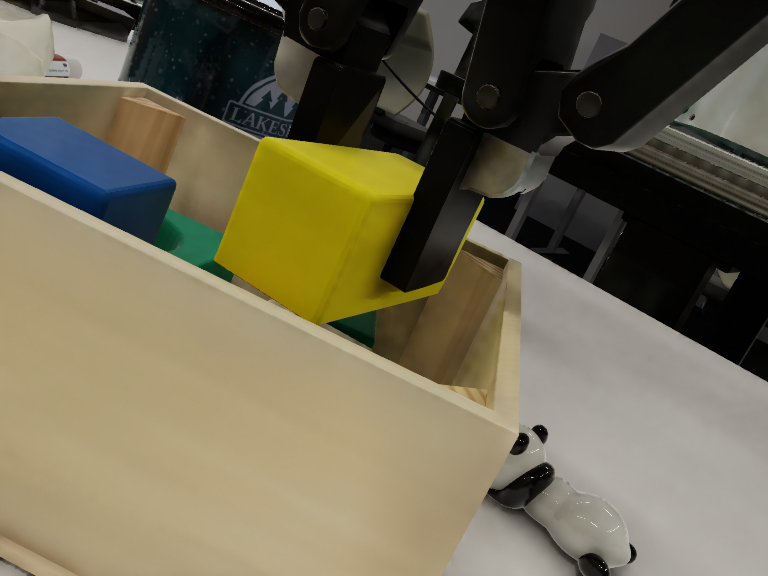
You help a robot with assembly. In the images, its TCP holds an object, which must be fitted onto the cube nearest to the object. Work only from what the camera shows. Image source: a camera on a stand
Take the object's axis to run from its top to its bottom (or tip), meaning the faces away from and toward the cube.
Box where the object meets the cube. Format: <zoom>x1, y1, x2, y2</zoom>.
<zoom>140, 80, 490, 430</zoom>
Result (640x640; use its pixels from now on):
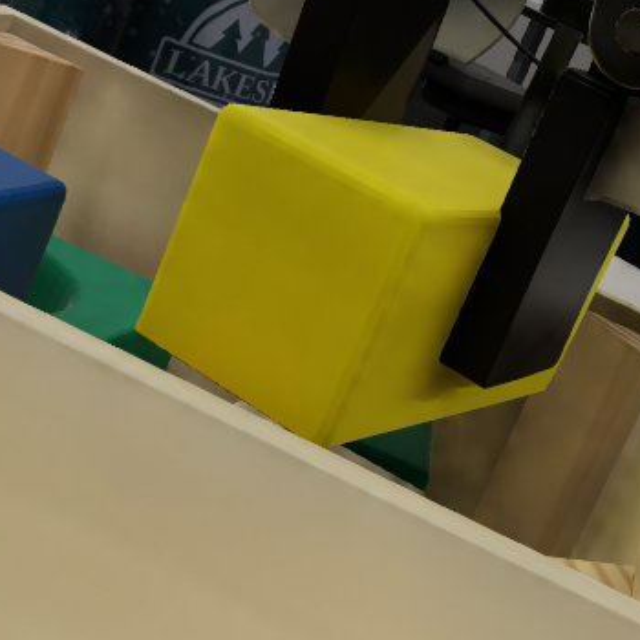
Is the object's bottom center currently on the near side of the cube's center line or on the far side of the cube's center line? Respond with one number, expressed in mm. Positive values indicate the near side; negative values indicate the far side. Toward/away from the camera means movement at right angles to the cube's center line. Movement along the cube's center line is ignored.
2.8
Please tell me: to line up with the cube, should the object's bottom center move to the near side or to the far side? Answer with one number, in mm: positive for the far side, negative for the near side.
2.8
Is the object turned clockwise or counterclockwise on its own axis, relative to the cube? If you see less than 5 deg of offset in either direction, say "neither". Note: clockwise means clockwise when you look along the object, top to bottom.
clockwise
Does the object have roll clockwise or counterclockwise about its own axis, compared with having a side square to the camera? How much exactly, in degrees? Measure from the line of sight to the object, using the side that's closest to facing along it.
clockwise, 26 deg
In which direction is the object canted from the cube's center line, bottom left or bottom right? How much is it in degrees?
right, 1 deg
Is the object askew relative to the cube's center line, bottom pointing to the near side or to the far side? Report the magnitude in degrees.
far side, 2 deg
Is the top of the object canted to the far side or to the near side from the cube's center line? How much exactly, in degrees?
near side, 2 deg
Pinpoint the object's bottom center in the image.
(361, 364)
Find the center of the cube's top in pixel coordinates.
(297, 464)
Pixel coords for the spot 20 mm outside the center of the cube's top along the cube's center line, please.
(354, 332)
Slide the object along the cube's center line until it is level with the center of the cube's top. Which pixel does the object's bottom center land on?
(310, 478)
